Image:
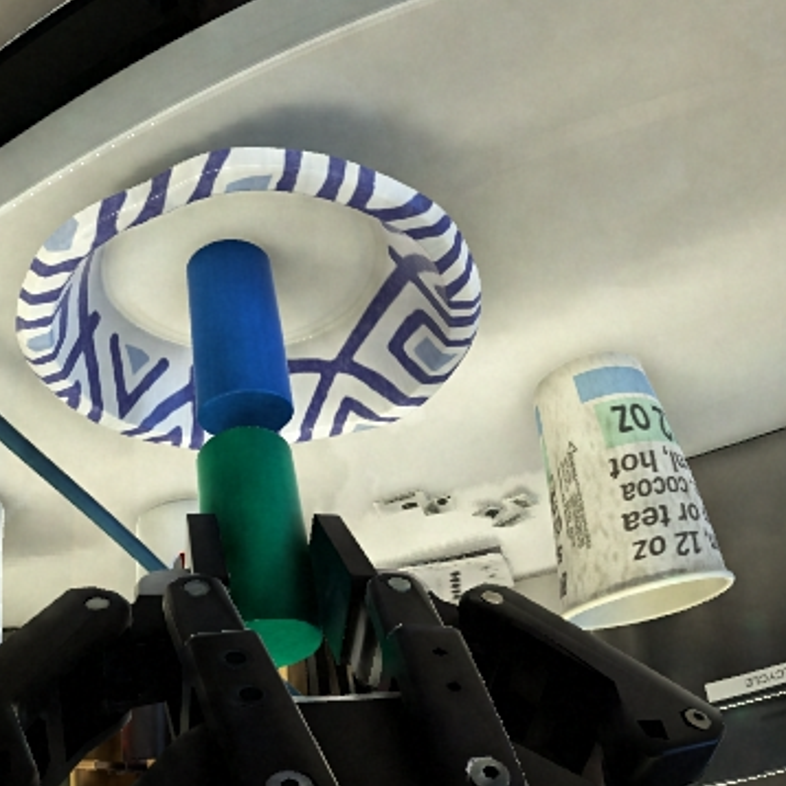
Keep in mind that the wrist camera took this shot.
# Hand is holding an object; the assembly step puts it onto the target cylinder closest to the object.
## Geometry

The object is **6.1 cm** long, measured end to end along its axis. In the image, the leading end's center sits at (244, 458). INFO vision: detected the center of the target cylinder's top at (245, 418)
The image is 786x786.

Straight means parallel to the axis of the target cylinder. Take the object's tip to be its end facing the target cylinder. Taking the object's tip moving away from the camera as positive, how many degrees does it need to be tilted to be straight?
-15°
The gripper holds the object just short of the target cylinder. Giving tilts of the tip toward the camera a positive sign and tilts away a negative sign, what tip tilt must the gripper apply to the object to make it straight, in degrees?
+15°
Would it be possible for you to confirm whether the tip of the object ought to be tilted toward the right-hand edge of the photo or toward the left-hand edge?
It ought to be tilted toward the right-hand edge.
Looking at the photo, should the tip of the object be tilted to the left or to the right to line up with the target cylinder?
To the right.
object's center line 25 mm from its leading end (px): (252, 527)
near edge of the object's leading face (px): (240, 424)
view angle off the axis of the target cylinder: 60°
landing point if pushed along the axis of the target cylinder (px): (240, 421)
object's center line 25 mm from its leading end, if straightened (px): (250, 539)
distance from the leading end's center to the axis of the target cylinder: 2 mm
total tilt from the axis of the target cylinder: 15°
